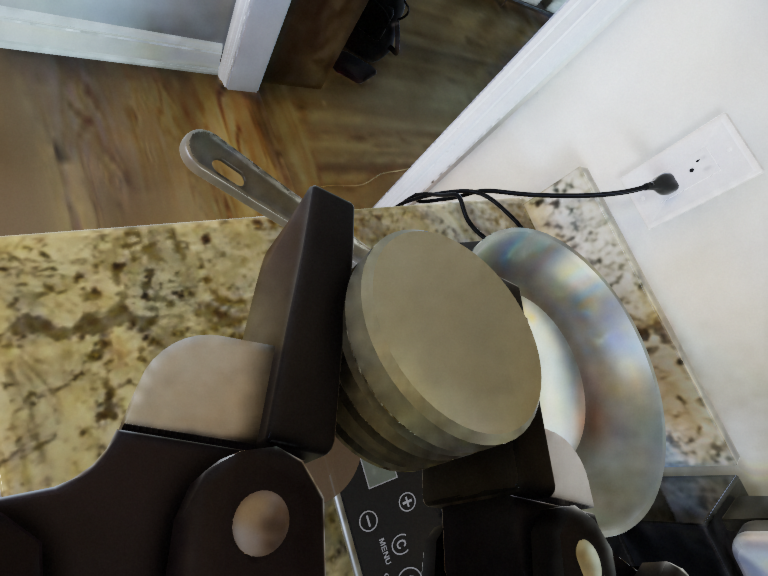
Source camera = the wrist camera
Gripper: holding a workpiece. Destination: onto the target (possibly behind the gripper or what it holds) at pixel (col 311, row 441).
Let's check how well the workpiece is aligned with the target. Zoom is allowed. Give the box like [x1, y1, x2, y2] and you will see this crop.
[160, 176, 560, 576]
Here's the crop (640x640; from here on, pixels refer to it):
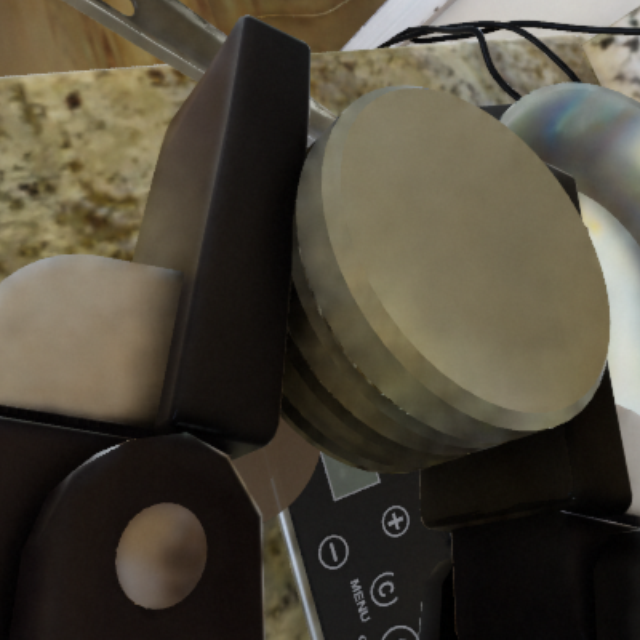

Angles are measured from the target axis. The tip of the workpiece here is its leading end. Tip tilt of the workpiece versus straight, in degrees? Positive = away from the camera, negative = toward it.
-7°

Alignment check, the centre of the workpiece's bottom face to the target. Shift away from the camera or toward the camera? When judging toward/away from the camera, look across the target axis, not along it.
Toward

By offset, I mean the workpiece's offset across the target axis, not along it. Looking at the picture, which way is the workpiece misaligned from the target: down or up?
Up

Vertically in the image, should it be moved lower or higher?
Lower

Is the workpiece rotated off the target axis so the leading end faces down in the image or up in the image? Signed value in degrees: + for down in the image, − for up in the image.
7

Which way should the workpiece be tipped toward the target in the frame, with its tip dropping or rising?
rising

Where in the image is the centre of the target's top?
(241, 424)

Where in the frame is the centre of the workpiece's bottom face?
(371, 307)

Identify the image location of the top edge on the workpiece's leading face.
(317, 172)

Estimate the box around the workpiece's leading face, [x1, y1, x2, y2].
[227, 172, 487, 473]

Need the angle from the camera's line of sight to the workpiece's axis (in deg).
42°

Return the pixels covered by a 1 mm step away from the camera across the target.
7.2

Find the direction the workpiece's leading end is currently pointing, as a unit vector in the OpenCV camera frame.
[-0.56, 0.49, 0.67]

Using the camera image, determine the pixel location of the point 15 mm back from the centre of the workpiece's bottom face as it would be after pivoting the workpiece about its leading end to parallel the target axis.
(466, 267)

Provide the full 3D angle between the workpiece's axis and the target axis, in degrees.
10°
